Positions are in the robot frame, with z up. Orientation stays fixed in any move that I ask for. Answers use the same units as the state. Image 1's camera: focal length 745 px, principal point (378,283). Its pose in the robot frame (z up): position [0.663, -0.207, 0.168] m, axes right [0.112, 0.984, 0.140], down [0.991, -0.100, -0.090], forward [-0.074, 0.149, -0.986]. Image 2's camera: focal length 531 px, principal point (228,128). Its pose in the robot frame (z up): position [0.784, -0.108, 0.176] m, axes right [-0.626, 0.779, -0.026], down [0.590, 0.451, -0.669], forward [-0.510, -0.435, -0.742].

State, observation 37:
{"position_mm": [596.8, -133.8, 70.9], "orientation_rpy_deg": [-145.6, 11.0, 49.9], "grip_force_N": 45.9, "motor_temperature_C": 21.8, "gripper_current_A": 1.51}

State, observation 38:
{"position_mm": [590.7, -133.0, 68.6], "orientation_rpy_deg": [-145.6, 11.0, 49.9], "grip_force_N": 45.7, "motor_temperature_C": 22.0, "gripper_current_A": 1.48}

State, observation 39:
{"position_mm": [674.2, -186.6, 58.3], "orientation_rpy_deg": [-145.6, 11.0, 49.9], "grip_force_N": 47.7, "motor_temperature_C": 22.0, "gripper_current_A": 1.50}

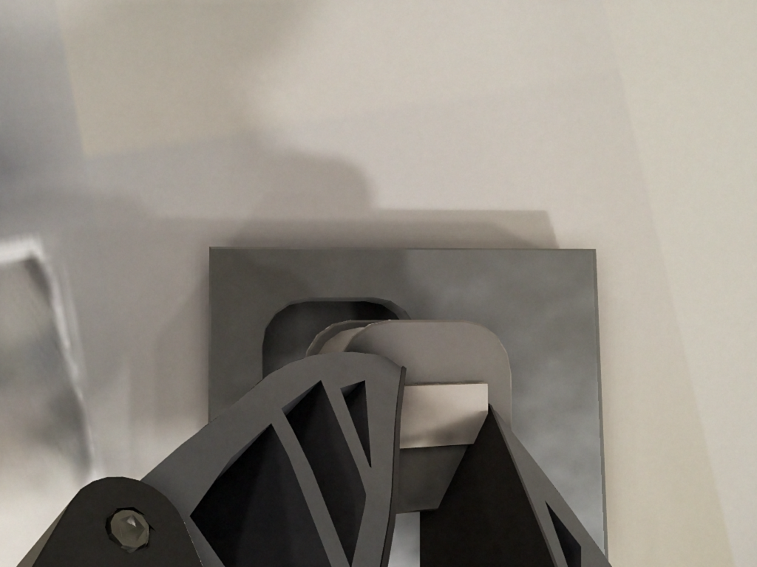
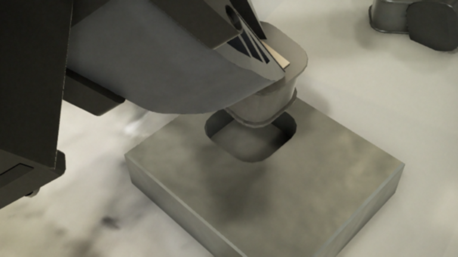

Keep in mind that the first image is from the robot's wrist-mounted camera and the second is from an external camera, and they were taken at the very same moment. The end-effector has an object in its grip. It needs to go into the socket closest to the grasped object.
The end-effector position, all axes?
[674.2, -186.6, 58.3]

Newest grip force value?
47.7 N

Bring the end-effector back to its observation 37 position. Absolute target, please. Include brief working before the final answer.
Now at [674.2, -186.6, 58.3]
Move by [-77.4, 52.8, 12.6]
x: 674.2 - 77.4 = 596.8
y: -186.6 + 52.8 = -133.8
z: 58.3 + 12.6 = 70.9
So: [596.8, -133.8, 70.9]
